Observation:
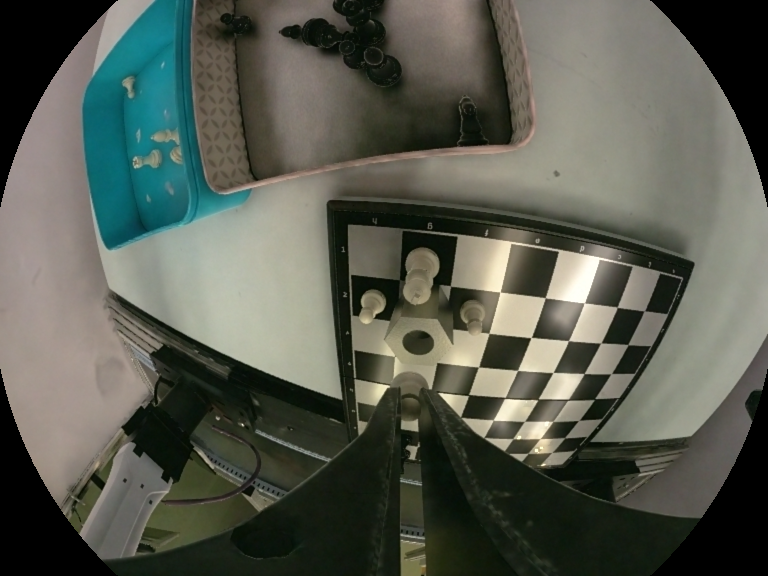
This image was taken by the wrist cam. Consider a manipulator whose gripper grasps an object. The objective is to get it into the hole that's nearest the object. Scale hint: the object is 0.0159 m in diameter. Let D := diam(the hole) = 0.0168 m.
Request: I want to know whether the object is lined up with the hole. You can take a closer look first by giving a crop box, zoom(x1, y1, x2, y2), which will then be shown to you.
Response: zoom(310, 290, 510, 490)
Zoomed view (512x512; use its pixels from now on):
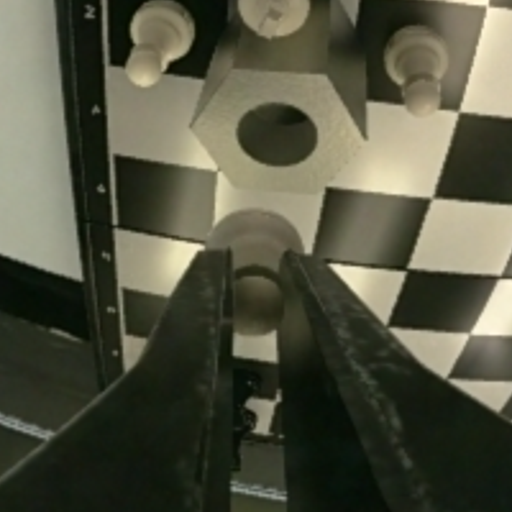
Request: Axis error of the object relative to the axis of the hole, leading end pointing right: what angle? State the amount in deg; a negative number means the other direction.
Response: -4
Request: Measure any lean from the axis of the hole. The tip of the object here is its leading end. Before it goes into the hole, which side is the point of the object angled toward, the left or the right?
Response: It's angled toward the left.
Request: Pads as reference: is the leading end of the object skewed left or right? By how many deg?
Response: Right, 3°
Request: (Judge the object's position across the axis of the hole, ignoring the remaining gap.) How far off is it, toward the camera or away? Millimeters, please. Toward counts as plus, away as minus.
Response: +4.8 mm
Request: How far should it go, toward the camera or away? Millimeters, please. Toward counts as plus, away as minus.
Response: -4.8 mm
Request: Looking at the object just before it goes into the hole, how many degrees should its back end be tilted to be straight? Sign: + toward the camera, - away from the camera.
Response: -28°
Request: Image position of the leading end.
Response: (253, 253)
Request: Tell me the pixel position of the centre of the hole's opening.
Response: (277, 136)
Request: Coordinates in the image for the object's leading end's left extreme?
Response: (204, 245)
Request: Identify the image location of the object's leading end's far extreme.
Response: (247, 297)
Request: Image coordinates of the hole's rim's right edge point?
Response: (317, 142)
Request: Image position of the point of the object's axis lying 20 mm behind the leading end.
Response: (253, 306)
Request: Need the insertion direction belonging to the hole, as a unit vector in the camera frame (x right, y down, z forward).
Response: [0.20, -0.45, 0.87]
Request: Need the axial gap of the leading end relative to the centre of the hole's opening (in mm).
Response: 36.6 mm
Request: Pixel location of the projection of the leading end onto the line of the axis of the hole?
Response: (253, 272)
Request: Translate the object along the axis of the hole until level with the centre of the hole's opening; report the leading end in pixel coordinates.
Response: (277, 117)
